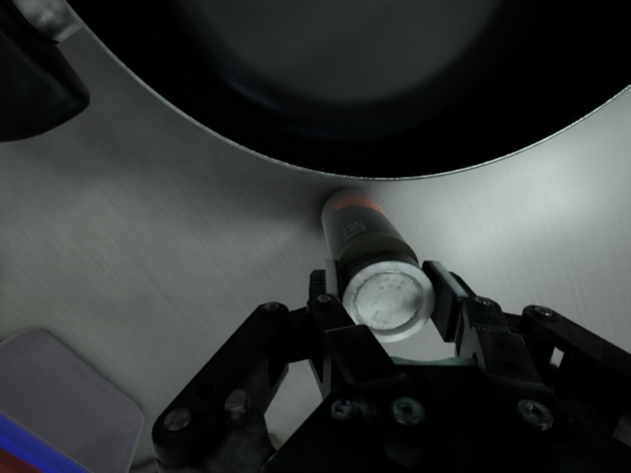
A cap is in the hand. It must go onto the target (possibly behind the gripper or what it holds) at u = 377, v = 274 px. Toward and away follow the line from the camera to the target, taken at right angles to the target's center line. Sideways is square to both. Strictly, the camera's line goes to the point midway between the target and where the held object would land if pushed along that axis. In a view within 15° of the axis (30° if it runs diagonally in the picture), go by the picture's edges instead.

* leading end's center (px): (382, 289)
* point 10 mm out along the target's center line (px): (382, 285)
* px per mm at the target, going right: 2.1
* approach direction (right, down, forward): [-0.04, -0.38, 0.92]
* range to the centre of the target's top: 16.5 cm
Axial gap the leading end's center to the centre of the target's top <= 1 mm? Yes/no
no
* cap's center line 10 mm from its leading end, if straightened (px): (387, 301)
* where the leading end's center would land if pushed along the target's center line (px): (379, 284)
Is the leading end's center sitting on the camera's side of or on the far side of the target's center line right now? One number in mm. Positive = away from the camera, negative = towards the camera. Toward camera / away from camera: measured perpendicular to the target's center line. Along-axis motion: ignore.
5.3
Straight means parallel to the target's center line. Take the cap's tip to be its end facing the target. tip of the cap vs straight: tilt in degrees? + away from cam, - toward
+2°
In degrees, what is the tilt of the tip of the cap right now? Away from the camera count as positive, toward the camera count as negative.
+2°
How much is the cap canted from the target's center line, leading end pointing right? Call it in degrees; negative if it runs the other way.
1
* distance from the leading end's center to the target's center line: 5.4 mm
